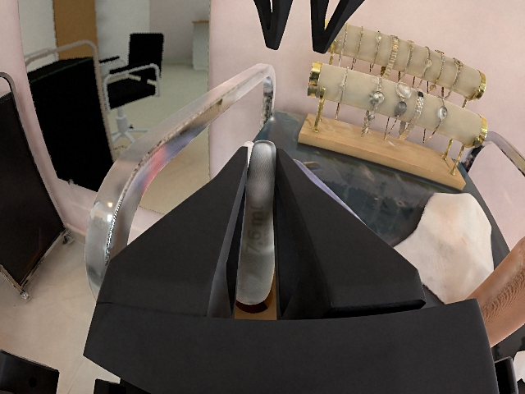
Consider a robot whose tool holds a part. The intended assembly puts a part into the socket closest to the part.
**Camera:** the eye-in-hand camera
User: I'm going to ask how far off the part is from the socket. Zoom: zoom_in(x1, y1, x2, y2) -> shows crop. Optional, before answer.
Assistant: zoom_in(160, 130, 370, 340)
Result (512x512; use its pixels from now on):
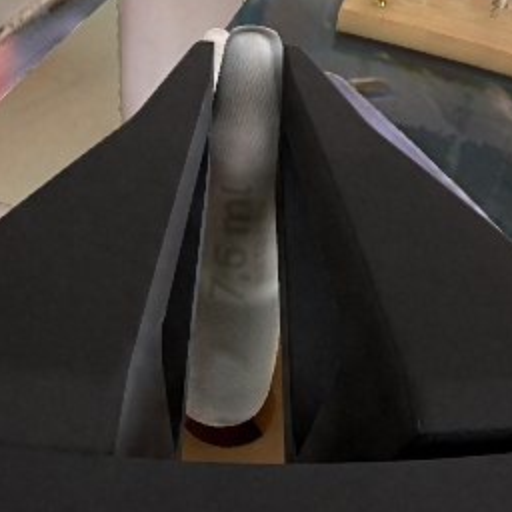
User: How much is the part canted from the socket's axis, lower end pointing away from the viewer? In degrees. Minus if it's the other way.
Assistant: -8
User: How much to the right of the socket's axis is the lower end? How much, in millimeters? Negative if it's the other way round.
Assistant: -2
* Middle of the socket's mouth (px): (226, 403)
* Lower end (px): (219, 394)
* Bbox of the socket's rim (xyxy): [176, 362, 276, 447]
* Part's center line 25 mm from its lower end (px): (225, 321)
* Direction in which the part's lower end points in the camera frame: [-0.09, 0.85, 0.53]
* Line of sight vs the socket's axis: 29°
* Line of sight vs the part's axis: 38°
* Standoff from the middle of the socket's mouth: 5 mm
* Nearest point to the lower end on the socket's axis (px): (227, 393)
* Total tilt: 8°
